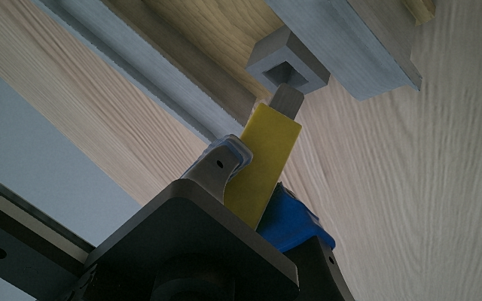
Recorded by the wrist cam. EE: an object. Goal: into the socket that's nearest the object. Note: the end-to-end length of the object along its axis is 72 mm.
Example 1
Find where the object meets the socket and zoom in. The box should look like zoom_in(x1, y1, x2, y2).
zoom_in(200, 10, 370, 180)
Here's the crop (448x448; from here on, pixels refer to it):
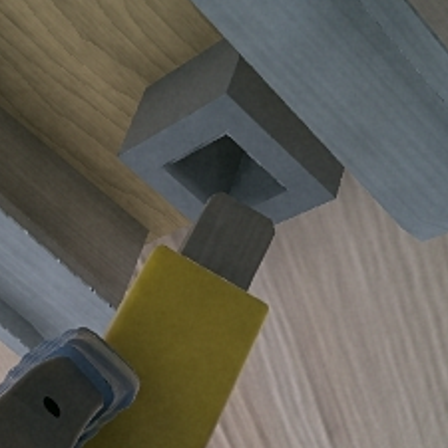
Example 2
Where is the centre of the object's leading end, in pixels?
x=236, y=220
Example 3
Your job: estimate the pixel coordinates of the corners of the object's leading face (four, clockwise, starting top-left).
x=220, y=186, x=277, y=219, x=251, y=253, x=197, y=222
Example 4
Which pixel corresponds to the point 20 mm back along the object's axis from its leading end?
x=192, y=308
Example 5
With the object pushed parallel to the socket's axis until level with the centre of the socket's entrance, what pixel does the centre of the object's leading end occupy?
x=251, y=174
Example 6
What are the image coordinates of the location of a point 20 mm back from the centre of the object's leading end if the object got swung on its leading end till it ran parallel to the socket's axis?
x=204, y=315
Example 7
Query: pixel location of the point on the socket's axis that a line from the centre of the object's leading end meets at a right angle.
x=207, y=223
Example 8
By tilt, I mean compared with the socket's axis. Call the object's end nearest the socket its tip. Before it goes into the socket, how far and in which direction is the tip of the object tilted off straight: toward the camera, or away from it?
1.8° away from the camera
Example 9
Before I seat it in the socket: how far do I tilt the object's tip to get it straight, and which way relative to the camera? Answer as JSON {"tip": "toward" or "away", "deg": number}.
{"tip": "toward", "deg": 1.8}
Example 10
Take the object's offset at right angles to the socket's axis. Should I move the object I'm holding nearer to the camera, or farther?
I should move it farther.
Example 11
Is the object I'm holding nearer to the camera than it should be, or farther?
It's nearer than it should be.
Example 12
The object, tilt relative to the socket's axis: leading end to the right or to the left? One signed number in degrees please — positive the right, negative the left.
6.5
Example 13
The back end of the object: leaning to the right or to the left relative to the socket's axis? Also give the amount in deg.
6.5 degrees left
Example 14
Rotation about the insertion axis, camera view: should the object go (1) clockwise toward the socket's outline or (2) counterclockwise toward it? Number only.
1
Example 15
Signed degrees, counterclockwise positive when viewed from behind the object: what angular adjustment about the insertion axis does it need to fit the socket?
-23.9
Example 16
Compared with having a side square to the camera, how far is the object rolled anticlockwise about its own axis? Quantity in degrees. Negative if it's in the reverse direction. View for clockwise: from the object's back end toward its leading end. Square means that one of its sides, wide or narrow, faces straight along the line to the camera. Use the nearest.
-5.2
